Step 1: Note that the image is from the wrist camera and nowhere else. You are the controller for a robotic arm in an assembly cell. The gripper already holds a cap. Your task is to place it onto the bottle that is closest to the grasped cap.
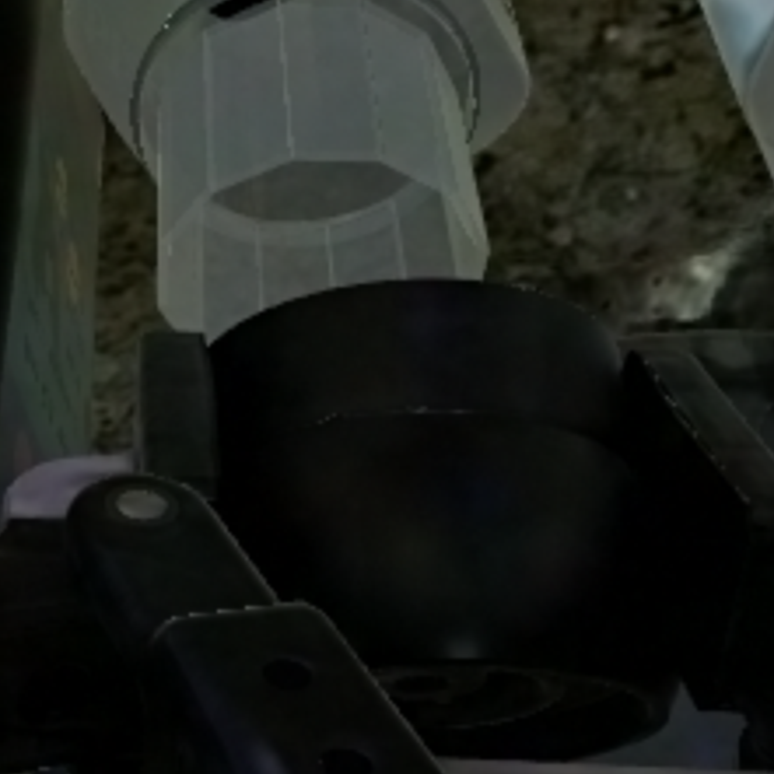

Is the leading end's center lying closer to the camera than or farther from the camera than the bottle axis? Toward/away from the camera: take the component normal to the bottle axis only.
Closer
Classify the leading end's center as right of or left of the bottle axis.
Right
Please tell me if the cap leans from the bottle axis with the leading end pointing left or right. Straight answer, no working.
Right
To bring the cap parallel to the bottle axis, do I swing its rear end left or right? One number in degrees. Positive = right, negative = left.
3
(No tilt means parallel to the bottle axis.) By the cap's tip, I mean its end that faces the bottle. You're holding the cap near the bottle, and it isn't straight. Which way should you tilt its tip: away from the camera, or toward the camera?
away
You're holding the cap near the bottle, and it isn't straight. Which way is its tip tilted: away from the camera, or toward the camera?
toward
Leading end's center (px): (399, 381)
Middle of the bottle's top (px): (319, 279)
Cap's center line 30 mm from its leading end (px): (418, 640)
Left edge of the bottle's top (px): (156, 299)
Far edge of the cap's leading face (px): (407, 462)
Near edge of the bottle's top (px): (301, 150)
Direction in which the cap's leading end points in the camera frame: [0.02, -0.90, 0.44]
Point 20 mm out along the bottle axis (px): (330, 397)
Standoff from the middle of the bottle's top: 22.2 mm
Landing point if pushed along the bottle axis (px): (381, 247)
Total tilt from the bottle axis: 17°
